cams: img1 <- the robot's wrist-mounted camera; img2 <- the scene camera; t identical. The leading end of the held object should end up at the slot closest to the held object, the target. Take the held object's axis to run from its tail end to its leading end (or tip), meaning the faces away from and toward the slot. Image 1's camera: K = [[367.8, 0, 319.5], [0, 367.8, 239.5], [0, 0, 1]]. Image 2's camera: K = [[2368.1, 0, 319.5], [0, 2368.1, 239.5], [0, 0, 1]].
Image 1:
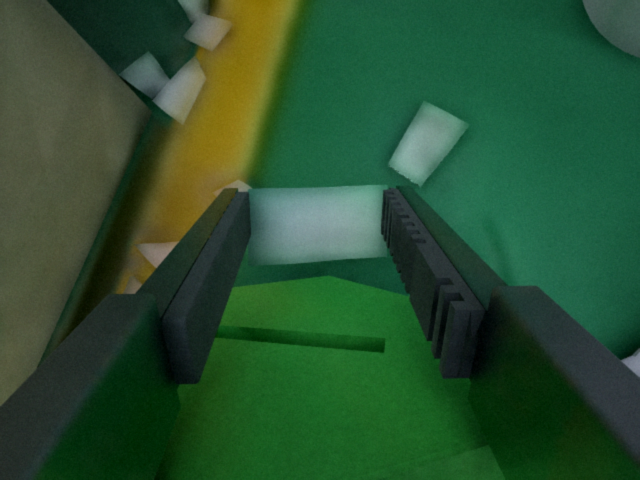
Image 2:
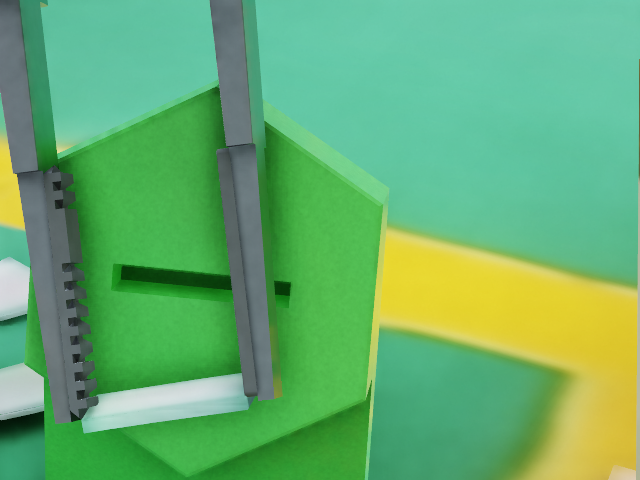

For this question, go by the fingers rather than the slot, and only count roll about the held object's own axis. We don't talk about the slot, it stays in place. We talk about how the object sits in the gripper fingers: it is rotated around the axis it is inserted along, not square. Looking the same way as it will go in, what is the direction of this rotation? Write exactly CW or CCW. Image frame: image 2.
CCW

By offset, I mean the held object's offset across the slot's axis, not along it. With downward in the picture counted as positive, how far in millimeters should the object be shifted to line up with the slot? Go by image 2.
-21.1 mm

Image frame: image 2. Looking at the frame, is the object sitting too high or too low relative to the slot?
Too low

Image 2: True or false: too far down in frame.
True

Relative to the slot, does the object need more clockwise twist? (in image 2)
Yes.

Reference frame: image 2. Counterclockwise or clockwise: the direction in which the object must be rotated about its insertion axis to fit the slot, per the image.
clockwise

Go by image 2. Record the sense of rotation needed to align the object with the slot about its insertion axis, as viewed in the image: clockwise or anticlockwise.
clockwise

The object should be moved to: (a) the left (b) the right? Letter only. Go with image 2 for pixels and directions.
b

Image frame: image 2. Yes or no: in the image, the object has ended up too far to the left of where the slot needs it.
Yes

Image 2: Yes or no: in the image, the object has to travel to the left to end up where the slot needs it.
No
